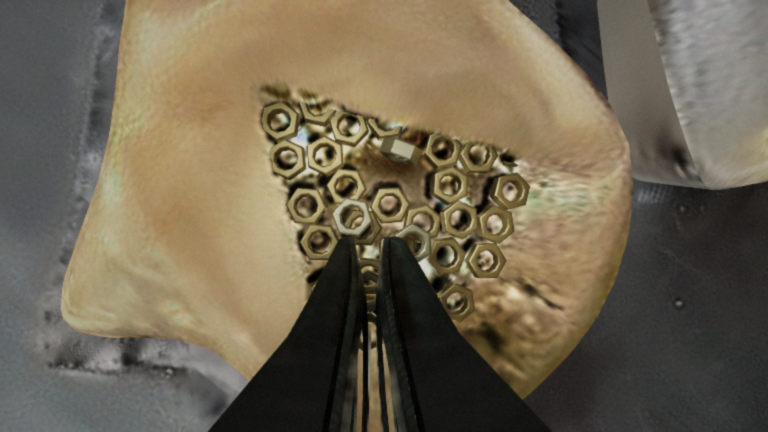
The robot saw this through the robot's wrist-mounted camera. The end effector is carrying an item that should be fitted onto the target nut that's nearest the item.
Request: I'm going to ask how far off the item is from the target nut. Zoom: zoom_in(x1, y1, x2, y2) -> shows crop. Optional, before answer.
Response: zoom_in(310, 240, 420, 350)
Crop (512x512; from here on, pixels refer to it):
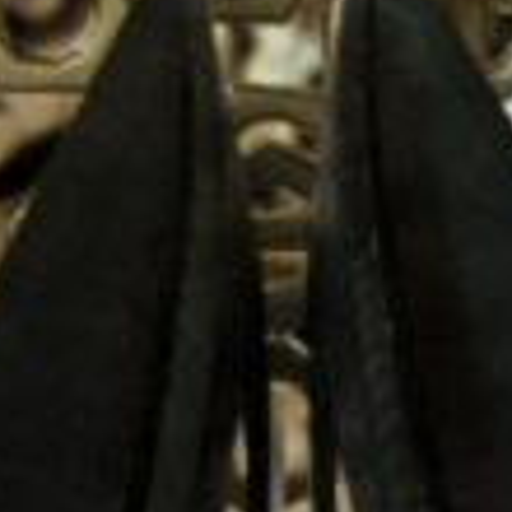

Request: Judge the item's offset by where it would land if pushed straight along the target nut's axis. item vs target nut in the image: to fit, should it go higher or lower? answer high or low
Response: high

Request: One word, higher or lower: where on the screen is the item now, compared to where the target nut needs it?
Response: lower
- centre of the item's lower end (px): x=273, y=230
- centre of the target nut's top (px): x=274, y=171
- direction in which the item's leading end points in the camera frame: [-0.03, 0.03, 1.00]

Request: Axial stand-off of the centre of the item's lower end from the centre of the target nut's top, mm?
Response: Unclear when looking along the axis: roughly 0 to 8 mm. A look from the side would help.
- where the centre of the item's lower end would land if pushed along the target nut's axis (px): x=271, y=225
